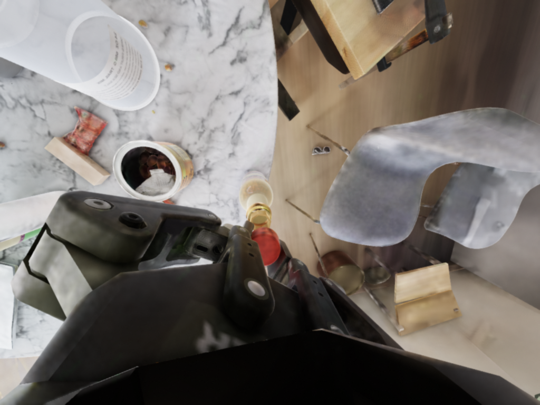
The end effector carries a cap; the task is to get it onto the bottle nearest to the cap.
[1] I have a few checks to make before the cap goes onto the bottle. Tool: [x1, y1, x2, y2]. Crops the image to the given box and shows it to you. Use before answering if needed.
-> [210, 170, 310, 270]
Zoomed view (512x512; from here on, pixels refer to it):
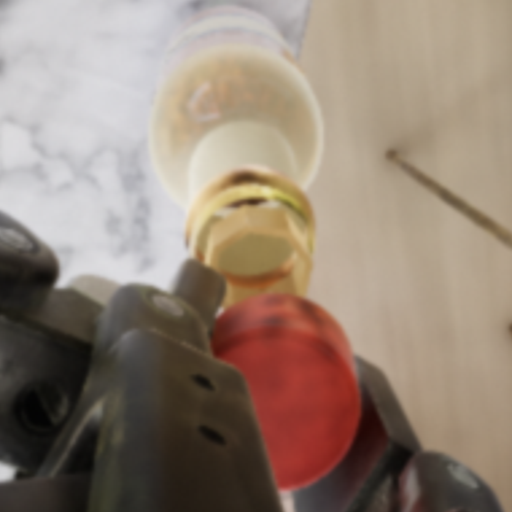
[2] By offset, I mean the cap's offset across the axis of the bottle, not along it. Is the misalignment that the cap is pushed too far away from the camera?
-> Yes
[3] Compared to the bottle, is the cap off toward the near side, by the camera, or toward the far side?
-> Toward the far side, 3.7 mm.
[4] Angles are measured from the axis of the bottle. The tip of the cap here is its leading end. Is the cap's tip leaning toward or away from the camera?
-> It's leaning away from the camera.
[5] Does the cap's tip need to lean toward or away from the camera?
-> It needs to lean toward the camera.
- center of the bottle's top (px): (259, 274)
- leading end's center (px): (274, 369)
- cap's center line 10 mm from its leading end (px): (273, 401)
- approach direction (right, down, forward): [-0.13, -0.31, 0.94]
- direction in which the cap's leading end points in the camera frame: [-0.04, -0.21, 0.98]
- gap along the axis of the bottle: 25.4 mm
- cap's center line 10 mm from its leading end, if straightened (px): (280, 408)
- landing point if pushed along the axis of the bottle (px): (261, 293)
